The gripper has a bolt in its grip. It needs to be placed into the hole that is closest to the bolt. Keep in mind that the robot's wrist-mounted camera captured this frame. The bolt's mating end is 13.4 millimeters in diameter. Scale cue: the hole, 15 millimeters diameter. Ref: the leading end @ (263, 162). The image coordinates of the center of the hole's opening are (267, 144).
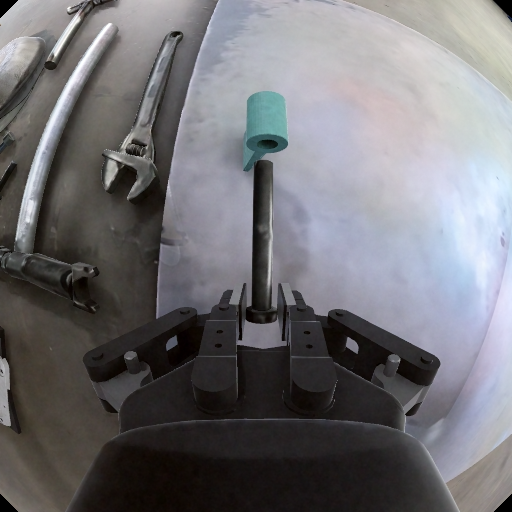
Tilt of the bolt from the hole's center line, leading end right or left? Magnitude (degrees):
1° right
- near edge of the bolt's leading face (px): (263, 159)
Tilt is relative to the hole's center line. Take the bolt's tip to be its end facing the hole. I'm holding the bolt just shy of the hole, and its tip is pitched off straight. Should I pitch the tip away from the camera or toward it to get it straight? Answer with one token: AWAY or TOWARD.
AWAY
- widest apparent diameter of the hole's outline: 21 px
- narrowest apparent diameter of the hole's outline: 10 px
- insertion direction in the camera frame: [0.00, -1.00, 0.03]
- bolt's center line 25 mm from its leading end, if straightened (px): (263, 197)
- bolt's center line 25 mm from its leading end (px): (263, 198)
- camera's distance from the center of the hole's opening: 17.6 cm
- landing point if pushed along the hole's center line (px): (263, 143)
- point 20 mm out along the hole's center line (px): (267, 169)
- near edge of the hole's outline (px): (267, 139)
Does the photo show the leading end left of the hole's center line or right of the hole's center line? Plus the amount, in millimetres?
2.9 mm left
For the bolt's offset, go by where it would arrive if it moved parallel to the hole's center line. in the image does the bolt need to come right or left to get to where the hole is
right
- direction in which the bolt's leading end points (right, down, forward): [0.01, -1.00, -0.03]
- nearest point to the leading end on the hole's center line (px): (267, 163)
